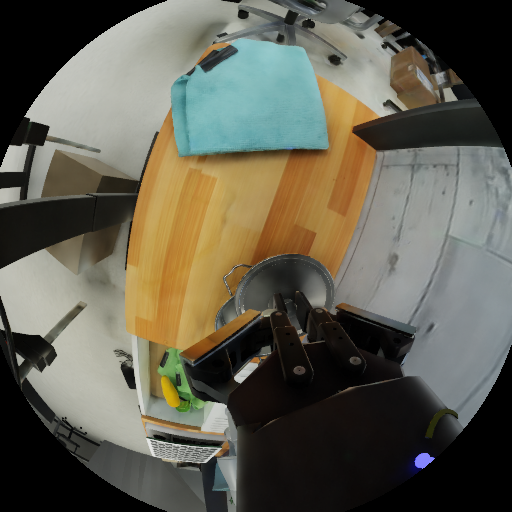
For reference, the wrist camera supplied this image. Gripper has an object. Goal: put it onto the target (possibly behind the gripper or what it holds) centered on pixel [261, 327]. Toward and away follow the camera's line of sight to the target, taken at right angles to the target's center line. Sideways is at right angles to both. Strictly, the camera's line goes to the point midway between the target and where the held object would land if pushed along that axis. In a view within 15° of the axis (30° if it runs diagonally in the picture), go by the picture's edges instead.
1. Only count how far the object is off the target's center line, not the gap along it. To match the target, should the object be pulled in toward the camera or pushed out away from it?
Pushed out
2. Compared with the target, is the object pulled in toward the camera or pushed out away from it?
Pulled in
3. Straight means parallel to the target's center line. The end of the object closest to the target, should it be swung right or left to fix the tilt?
It should be swung left.
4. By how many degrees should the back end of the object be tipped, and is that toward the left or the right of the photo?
8°, toward the right.
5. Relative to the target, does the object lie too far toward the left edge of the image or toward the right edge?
It lies too far toward the right edge.
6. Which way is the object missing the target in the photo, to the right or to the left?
It's missing it to the right.
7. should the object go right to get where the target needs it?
no
